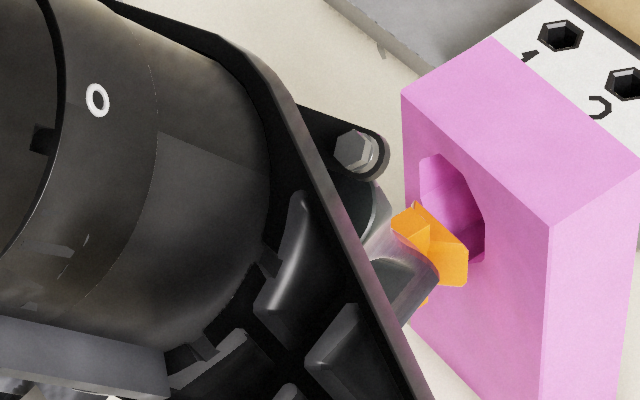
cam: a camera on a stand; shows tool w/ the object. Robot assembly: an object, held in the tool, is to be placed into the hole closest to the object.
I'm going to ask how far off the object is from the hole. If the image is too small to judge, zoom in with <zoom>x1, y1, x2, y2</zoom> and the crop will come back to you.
<zoom>280, 100, 580, 400</zoom>
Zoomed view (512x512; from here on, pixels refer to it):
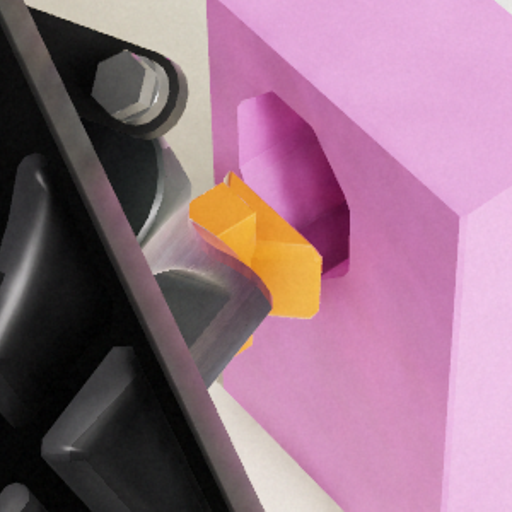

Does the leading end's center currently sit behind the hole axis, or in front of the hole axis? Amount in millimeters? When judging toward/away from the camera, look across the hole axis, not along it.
7 mm behind

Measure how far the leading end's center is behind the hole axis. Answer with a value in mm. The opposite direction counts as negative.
7

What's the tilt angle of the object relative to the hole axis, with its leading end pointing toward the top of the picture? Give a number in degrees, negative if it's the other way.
-1

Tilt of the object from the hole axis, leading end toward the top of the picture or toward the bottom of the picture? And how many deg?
1 degree down

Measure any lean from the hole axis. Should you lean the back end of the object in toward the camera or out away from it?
away

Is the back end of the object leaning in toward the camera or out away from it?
toward

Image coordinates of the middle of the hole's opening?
[293, 188]

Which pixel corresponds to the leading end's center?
[276, 241]

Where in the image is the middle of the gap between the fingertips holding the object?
[181, 321]

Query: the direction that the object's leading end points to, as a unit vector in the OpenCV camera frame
[0.80, -0.47, 0.37]

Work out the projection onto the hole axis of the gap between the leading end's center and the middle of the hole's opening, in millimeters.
3

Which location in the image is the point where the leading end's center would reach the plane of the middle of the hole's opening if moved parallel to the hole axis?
[294, 229]

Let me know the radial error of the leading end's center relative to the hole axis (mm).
8
